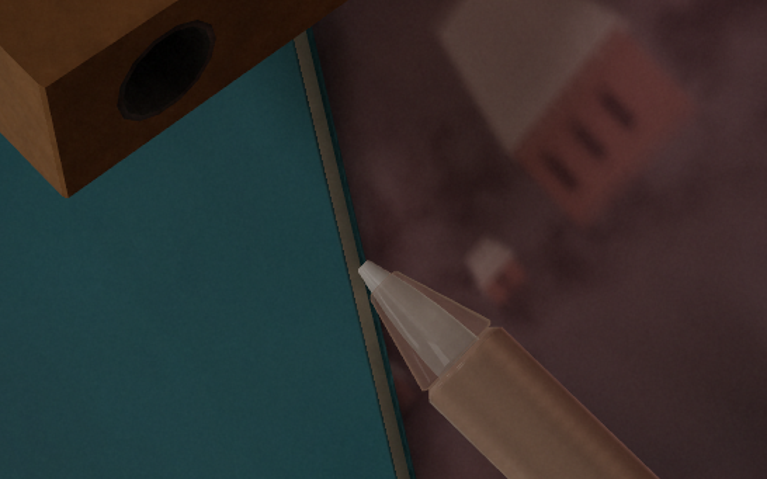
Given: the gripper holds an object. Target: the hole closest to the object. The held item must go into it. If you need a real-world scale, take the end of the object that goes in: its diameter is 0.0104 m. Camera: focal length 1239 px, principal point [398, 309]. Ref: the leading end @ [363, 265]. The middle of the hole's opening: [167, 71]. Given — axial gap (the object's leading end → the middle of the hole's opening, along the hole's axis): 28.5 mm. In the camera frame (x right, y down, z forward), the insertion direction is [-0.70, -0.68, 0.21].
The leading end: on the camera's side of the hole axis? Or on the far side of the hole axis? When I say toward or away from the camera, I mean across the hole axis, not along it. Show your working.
Leading end at [363, 265], hole at [167, 71]
Gap along the axis ≈ 28.5 mm
Pushed straight in, it lands at [174, 82]
Its miss has a component of 12.8 px away from the camera
Scale that way ≈ 4.48 px/mm
Offset = 12.8 / 4.48 = 2.9 mm
So: far side
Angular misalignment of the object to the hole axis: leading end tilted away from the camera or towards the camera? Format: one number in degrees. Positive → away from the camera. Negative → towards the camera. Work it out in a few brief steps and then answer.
If it were straight, the object would be seen about 75° from end-on
It's seen about 83° from end-on
Its rear end leans 83 - 75 = 8° away from the camera, so its leading end points towards the camera
So: -8
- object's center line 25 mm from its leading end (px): [544, 440]
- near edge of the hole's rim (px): [147, 52]
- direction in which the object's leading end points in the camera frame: [-0.72, -0.69, 0.08]
